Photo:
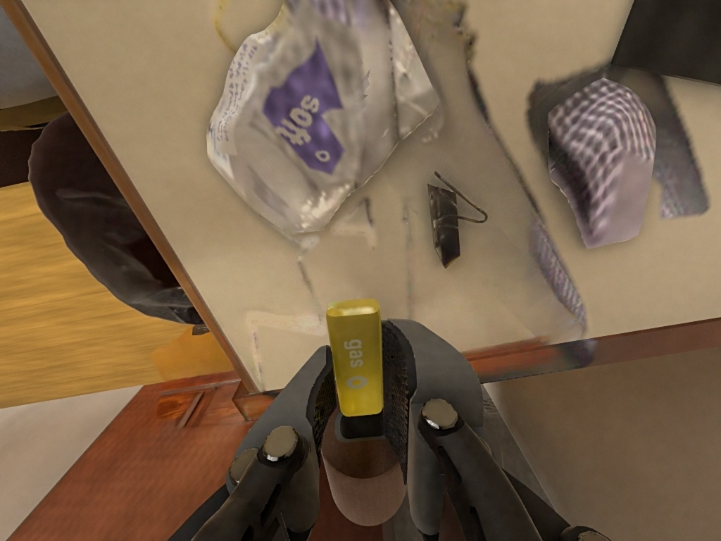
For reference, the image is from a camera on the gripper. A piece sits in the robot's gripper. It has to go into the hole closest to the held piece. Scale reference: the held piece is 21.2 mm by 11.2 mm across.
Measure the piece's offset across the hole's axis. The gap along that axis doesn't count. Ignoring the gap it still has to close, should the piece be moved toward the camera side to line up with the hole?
Yes

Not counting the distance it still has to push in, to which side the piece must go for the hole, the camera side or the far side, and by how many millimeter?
To the camera side, 7 mm.

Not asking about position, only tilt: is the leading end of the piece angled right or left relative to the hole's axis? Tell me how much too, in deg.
0.1 degrees left

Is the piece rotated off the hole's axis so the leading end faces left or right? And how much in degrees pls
0.1 degrees left
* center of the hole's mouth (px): (363, 423)
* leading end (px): (361, 406)
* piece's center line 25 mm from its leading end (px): (358, 371)
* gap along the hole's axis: 3 mm
